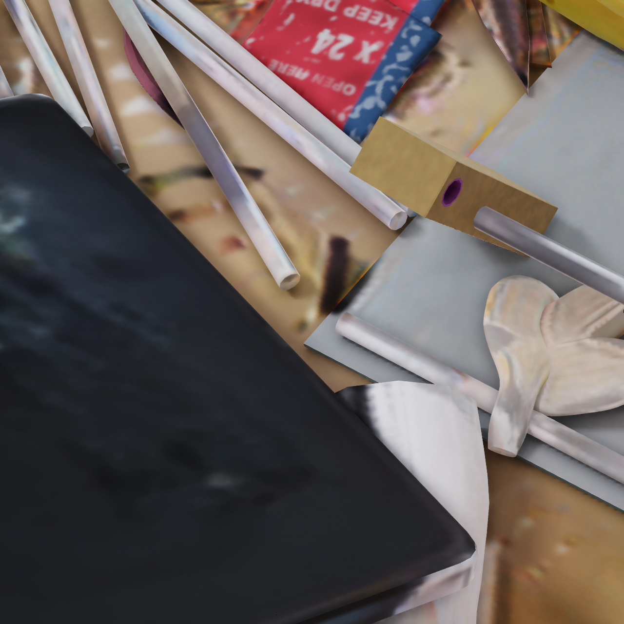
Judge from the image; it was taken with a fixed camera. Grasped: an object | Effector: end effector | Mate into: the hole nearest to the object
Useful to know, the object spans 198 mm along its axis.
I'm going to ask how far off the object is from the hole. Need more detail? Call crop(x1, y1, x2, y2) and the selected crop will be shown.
crop(380, 110, 560, 290)
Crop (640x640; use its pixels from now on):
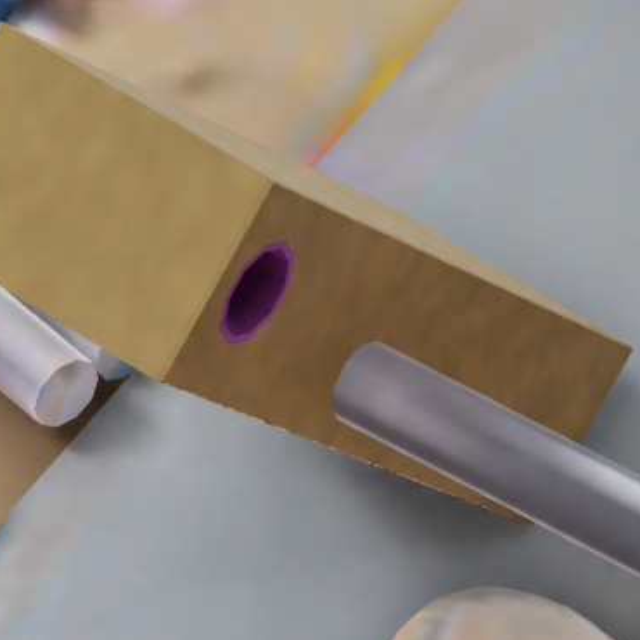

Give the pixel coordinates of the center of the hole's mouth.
[257, 292]

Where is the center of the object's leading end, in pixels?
[356, 379]

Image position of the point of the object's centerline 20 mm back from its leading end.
[556, 482]

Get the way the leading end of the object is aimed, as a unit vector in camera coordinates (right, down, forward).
[-0.75, -0.43, 0.50]

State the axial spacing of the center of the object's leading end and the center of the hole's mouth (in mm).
11.0 mm

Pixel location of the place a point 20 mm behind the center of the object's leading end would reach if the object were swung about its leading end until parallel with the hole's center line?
[553, 496]

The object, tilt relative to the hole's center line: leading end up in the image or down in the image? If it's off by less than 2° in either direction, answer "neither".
Down

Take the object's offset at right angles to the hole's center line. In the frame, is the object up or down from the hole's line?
It's down from the line in the frame.

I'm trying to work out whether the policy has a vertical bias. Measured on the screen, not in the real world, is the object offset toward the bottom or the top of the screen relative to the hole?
Bottom

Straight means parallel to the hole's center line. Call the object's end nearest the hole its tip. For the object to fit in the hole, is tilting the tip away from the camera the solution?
No

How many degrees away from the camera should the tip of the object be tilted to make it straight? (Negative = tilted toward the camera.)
-2.7°

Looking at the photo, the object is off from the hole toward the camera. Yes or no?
No
